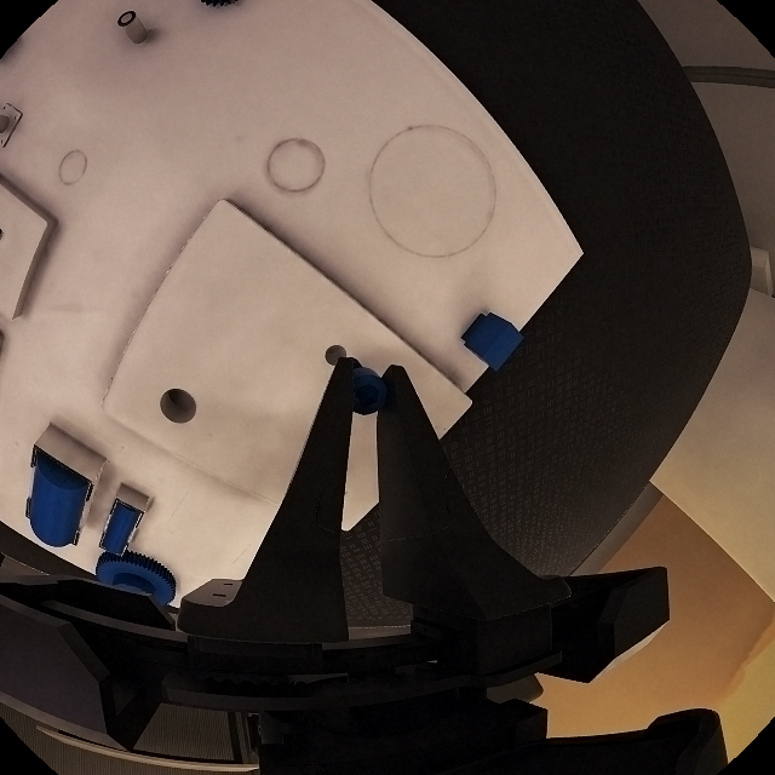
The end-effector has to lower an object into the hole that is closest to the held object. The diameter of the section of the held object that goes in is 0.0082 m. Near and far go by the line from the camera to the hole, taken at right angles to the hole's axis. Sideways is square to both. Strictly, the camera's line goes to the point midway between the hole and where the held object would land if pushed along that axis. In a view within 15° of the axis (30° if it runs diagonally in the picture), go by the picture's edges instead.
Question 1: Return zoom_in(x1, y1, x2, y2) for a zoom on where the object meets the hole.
zoom_in(280, 300, 410, 430)
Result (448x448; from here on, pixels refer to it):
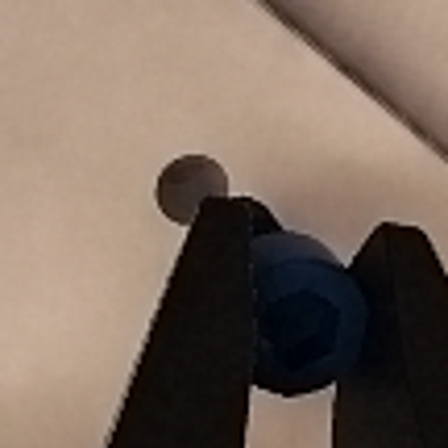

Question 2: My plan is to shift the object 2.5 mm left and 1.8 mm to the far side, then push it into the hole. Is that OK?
No. Tilt the object's back end 5° to the far side, pivoting on its leading end. Then make that move, and slide it straight in.

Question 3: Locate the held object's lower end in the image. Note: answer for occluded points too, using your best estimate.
(237, 232)

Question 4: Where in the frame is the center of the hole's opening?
(192, 190)

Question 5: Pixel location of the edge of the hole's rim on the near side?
(177, 159)

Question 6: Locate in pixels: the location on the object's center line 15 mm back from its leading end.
(267, 279)

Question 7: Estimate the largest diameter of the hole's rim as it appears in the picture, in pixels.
74

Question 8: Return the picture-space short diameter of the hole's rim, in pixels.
68

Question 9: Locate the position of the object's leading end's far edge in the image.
(252, 264)

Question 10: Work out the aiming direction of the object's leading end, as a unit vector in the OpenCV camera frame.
[-0.29, -0.35, 0.89]

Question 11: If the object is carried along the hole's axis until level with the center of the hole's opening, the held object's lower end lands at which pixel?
(205, 169)

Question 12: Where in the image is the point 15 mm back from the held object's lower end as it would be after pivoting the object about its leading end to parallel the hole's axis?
(268, 293)
